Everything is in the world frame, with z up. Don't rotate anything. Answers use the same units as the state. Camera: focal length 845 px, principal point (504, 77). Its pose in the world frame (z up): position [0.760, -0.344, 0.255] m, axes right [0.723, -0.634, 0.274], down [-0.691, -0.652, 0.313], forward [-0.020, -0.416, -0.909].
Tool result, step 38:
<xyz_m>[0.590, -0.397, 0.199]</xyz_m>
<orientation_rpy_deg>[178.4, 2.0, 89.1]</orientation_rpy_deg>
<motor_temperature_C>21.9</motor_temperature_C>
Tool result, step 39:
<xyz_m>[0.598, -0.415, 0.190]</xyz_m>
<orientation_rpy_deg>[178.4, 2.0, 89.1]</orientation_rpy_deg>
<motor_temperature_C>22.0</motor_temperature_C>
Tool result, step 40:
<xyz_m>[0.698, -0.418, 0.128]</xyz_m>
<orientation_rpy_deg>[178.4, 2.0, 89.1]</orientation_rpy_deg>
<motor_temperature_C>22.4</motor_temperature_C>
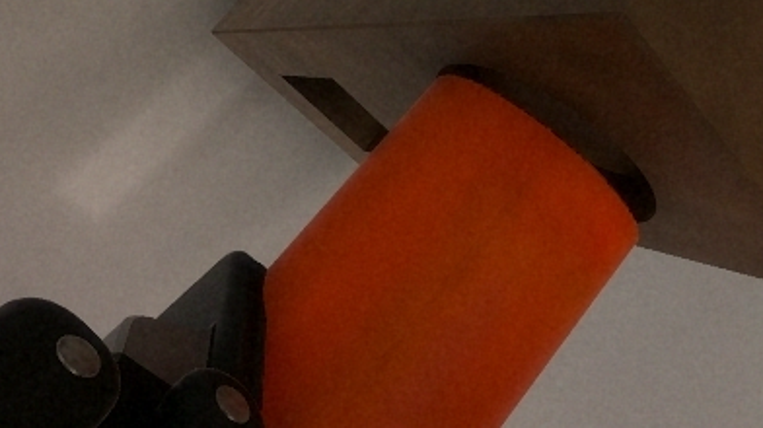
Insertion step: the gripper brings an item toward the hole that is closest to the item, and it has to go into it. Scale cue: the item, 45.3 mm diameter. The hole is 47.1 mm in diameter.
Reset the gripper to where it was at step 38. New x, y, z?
[0.590, -0.397, 0.199]
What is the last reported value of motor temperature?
22.4 C
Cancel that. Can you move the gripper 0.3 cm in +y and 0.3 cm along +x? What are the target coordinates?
[0.701, -0.415, 0.128]
